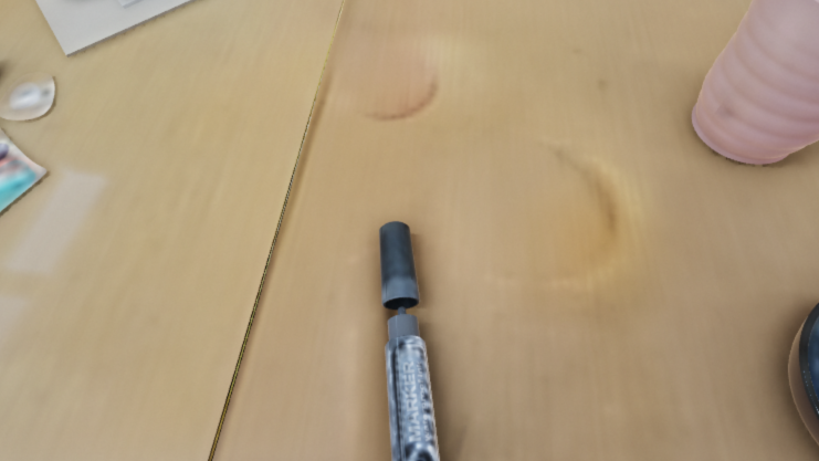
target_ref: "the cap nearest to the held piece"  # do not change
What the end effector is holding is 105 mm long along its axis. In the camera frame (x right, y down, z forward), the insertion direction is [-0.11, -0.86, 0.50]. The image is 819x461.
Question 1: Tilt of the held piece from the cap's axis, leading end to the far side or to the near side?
Far side

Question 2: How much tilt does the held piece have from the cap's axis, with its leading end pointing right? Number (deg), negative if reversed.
0

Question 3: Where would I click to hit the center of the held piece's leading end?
[401, 306]

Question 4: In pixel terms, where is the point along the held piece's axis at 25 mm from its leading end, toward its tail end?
[406, 356]

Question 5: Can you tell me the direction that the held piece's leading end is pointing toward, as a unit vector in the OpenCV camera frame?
[-0.10, -0.80, 0.59]

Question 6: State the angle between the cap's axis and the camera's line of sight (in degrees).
70

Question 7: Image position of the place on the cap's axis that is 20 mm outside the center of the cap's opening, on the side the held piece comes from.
[404, 343]

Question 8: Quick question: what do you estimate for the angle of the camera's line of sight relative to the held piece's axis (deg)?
64

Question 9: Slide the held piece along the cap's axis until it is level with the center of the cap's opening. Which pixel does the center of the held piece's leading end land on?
[401, 303]

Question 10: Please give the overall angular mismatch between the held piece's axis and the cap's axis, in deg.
6
